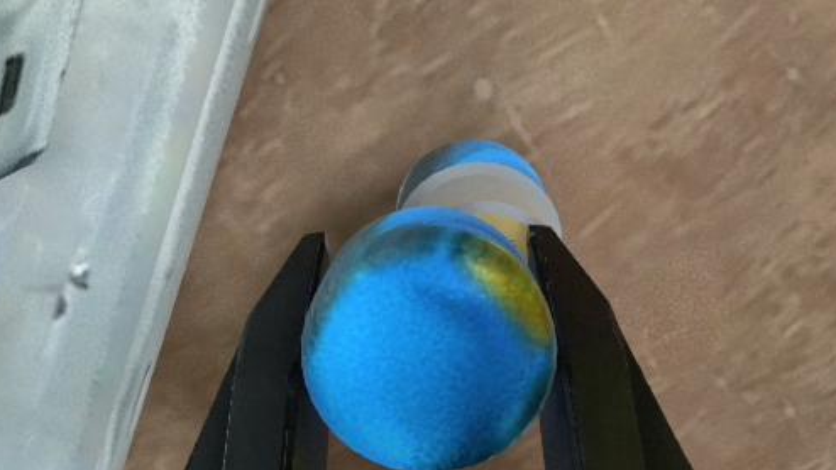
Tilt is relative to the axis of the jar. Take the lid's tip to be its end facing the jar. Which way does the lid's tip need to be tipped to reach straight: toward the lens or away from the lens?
Toward the lens, by 7°.

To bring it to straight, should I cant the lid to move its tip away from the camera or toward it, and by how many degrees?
Tip toward the camera, 7°

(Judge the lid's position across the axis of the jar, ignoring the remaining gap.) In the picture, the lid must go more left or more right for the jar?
More right

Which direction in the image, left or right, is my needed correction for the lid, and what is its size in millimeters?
Right, 9.2 mm
